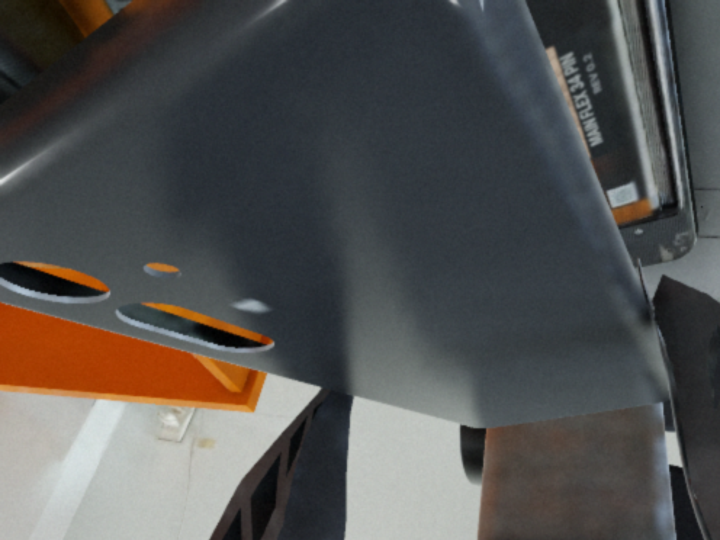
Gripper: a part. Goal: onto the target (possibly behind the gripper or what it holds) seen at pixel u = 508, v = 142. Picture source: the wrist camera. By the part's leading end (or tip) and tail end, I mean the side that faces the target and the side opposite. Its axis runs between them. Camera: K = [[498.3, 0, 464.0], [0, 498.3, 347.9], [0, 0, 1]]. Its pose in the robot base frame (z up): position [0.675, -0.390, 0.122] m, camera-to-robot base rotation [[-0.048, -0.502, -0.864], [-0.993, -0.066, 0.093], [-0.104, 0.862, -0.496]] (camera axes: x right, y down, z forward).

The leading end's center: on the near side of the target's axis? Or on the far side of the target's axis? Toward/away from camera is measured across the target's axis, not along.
far side
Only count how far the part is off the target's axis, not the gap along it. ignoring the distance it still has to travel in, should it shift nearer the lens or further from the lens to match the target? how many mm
nearer the lens, 10.0 mm
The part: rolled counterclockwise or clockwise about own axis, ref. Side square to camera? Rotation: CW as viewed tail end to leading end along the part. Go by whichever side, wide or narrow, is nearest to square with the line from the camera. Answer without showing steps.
counterclockwise
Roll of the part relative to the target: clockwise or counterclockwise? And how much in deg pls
counterclockwise, 0.5 degrees
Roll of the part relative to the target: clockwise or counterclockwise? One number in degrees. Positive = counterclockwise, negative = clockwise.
0.5
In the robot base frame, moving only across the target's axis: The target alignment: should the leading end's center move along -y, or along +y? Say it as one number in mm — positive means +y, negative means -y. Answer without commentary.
-5.2
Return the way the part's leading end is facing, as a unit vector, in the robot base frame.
[0.21, 0.16, -0.96]
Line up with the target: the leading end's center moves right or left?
right
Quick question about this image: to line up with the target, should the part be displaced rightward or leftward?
It should be displaced rightward.
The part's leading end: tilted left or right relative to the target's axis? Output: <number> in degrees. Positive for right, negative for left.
-10.1
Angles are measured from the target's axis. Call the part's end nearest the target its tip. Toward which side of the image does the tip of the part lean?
Left
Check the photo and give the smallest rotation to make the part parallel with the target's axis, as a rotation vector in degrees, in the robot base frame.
[-9, 12, 0]
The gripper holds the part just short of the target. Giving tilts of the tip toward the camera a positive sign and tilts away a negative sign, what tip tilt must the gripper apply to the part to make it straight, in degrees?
-11.4°
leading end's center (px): (469, 338)
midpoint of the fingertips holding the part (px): (470, 322)
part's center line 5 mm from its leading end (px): (471, 359)
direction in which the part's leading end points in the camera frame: [-0.07, -0.95, 0.31]
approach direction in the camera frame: [0.10, -0.86, 0.50]
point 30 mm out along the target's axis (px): (500, 227)
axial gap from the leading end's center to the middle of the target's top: 54.7 mm
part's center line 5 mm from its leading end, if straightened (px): (467, 357)
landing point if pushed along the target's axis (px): (488, 172)
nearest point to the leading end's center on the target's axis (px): (492, 315)
